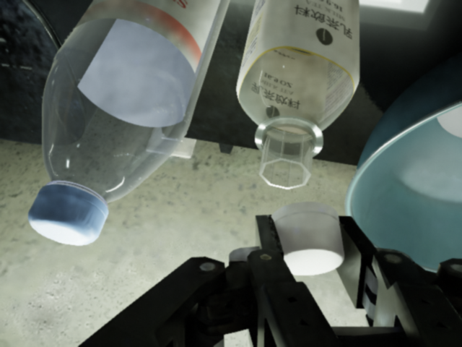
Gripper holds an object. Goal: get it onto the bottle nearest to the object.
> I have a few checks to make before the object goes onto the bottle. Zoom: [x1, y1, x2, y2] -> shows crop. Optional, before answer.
[230, 100, 400, 270]
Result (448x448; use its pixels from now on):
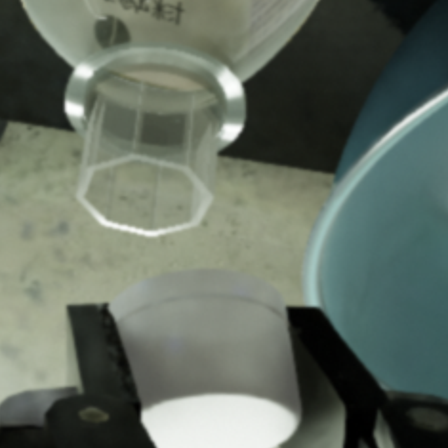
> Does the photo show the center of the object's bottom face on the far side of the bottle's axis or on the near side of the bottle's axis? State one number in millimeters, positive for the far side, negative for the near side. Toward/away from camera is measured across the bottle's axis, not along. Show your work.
Leading end at (193, 315), bottle at (143, 197)
Gap along the axis ≈ 20.2 mm
Pushed straight on, it lands at (201, 213)
Its miss has a component of 10.8 px to the far side
Scale that way ≈ 3.29 px/mm
Offset = 10.8 / 3.29 = 3.3 mm
Answer: 3.3
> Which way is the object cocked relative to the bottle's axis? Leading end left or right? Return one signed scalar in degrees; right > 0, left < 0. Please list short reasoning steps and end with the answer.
Leading end at (193, 315)
10 mm back along its center line: (200, 371)
If it were straight, that would be at (189, 371)
The difference has a component of 11.0 px right
At about 6.5 px/mm, that's 11.0 / 6.5 = 1.7 mm
Its back end leans asin(1.7 / 10) = 10° that way, so its leading end points left
Answer: -10
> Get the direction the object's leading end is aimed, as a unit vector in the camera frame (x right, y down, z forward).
[0.01, -0.80, 0.60]
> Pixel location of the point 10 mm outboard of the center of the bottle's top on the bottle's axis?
(137, 245)
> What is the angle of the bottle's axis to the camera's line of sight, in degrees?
55 degrees
